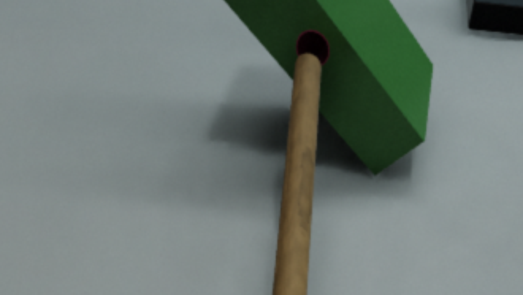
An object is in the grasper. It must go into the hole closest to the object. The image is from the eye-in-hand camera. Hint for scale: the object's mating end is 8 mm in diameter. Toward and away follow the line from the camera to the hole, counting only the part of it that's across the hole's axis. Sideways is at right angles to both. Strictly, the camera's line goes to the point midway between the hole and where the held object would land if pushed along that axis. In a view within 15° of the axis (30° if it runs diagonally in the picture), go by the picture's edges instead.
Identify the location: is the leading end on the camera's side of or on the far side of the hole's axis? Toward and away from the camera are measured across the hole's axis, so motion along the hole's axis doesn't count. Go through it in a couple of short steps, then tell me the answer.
Leading end at [308, 64], hole at [312, 49]
Gap along the axis ≈ 3.5 mm
Pushed straight in, it lands at [310, 58]
Its miss has a component of 9.9 px away from the camera
Scale that way ≈ 3.36 px/mm
Offset = 9.9 / 3.36 = 2.9 mm
Answer: Far side
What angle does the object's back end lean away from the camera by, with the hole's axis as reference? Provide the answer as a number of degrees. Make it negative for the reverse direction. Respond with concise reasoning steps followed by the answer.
Leading end at [308, 64]
50 mm back along its center line: [299, 177]
If it were straight, that would be at [275, 159]
The difference has a component of 7.6 px away from the camera
At about 3.33 px/mm, that's 7.6 / 3.33 = 2.3 mm
Its back end leans asin(2.3 / 50) = 3° that way, so its leading end points towards the camera
Answer: 3
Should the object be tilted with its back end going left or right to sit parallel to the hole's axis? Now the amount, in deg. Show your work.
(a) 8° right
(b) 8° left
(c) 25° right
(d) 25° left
Leading end at [308, 64]
50 mm back along its center line: [299, 177]
If it were straight, that would be at [275, 159]
The difference has a component of 28.9 px right
At about 3.98 px/mm, that's 28.9 / 3.98 = 7.3 mm
Its back end leans asin(7.3 / 50) = 8° that way, so its leading end points left
Answer: b
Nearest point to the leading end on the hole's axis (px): [310, 54]
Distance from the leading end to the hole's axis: 2.9 mm
